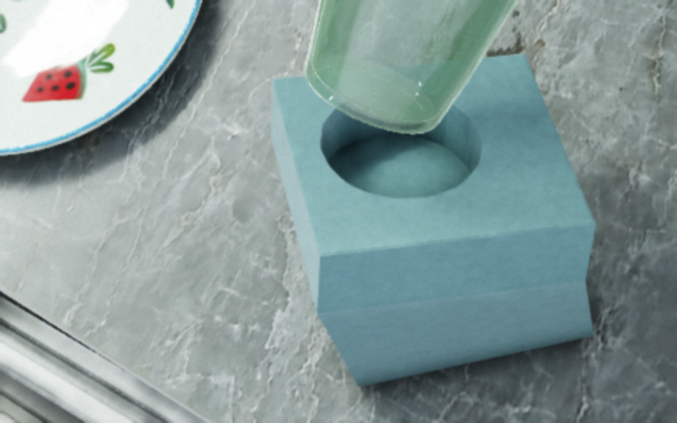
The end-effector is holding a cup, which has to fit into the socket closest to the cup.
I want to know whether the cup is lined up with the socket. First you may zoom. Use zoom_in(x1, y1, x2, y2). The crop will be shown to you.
zoom_in(190, 0, 610, 420)
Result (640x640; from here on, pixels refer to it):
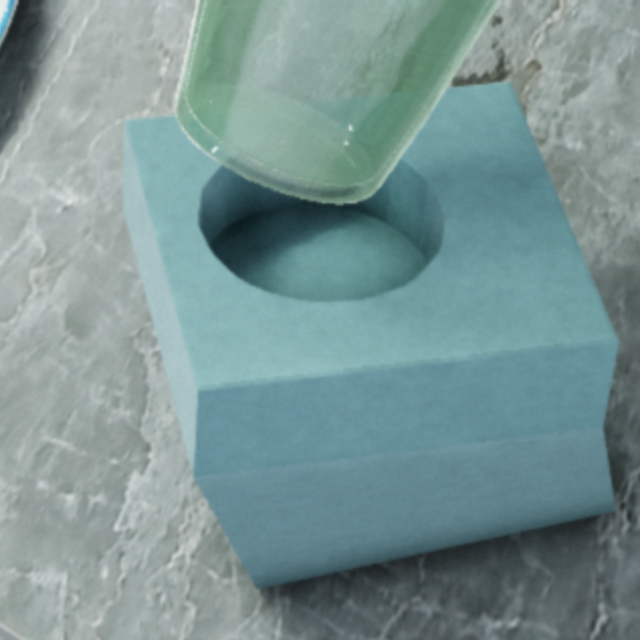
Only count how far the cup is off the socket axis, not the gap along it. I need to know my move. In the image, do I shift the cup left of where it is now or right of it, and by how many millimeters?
Right of it, 14.3 mm
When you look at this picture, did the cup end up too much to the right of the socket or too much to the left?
left
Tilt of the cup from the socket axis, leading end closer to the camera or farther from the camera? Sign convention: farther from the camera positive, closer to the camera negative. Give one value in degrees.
-19.2
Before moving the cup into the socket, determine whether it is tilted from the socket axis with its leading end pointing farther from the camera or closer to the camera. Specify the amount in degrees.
19.2° closer
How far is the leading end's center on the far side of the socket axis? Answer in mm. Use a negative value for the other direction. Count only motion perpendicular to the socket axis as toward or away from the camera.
-8.7
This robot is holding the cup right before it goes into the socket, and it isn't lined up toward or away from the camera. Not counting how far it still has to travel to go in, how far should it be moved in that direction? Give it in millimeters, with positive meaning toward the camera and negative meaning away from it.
-8.7 mm
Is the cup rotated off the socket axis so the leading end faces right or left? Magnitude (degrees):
17.6° left
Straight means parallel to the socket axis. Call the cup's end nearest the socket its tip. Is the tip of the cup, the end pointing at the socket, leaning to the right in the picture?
No
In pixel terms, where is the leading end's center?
x=274, y=150
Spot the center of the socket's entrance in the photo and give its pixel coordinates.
x=321, y=216
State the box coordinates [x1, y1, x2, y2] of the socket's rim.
[198, 135, 445, 301]
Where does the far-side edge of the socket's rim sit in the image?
x=326, y=135
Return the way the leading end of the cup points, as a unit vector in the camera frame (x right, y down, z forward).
[-0.36, 0.84, 0.41]
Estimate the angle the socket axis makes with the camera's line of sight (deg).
47.8
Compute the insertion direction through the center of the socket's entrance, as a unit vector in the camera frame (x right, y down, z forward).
[-0.04, 0.71, 0.70]
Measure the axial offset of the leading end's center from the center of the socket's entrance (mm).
31.2
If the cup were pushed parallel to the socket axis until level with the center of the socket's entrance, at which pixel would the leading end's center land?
x=269, y=233
